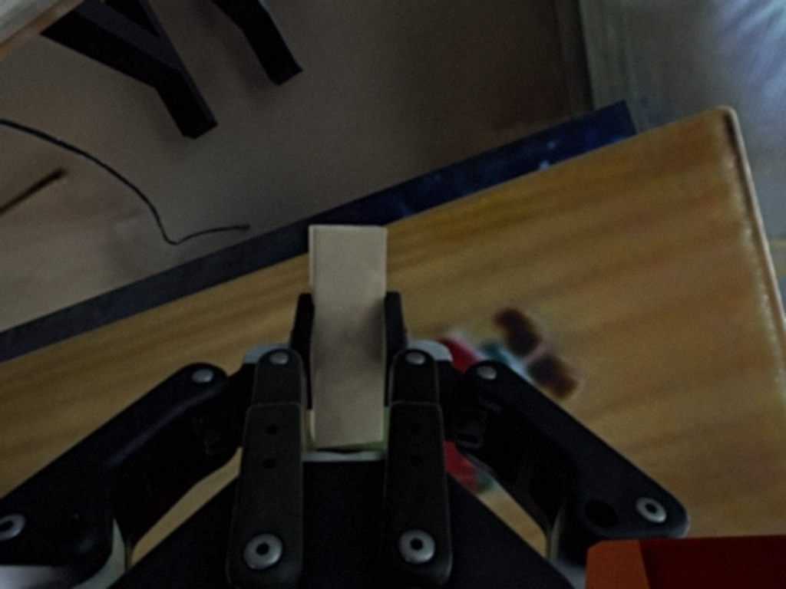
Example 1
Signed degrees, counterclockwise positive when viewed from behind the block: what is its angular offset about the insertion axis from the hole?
+18
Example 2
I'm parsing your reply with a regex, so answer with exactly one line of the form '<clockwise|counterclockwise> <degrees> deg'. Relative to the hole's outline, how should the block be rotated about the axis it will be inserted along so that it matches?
clockwise 18 deg
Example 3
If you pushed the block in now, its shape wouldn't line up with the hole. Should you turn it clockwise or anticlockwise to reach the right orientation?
Turn it clockwise.
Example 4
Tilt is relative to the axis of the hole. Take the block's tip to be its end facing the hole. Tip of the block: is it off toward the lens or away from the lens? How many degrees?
Away from the lens, 2°
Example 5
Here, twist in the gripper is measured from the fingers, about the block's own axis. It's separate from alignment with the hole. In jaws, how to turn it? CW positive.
+11°
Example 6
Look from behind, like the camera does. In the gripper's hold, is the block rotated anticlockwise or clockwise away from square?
It's rotated anticlockwise by 11 degrees.
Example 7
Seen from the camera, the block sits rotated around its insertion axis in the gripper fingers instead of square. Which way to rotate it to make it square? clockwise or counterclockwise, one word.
clockwise
